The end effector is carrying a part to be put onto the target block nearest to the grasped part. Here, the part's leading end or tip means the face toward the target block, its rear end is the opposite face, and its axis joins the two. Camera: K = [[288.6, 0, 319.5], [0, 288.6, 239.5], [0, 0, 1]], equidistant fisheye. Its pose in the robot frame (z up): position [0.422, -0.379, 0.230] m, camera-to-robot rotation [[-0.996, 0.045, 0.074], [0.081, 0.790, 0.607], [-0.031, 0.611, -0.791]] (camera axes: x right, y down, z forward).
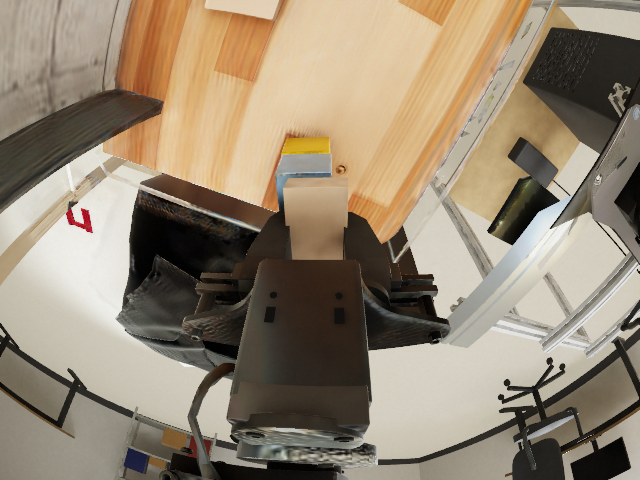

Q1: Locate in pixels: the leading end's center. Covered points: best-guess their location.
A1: [319, 231]
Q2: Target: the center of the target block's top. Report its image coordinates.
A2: [306, 223]
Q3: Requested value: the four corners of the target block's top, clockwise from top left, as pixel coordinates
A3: [273, 173], [332, 172], [333, 264], [285, 264]
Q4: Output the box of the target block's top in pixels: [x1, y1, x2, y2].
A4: [273, 172, 333, 264]
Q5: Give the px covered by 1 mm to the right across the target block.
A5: 1.8
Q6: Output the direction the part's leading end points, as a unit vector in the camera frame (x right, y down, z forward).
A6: [0.04, -0.50, 0.87]
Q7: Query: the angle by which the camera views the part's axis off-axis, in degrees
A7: 28 deg
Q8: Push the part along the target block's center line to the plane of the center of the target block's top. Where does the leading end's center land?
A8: [319, 224]
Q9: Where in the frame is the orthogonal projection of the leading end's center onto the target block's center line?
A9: [305, 230]
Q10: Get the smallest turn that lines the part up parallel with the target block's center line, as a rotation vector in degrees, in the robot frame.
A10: [-8, 0, 0]
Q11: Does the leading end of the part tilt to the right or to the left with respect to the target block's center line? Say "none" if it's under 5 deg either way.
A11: none
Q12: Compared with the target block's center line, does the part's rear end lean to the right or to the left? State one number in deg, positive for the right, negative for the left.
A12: -1
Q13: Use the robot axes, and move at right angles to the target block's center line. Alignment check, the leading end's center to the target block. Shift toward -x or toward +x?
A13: +x
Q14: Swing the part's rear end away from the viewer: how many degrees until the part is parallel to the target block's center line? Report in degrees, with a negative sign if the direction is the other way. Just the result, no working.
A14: 8
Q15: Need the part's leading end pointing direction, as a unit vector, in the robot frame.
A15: [0.00, 0.14, -0.99]
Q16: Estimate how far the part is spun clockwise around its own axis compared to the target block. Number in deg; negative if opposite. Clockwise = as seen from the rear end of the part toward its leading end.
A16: 1
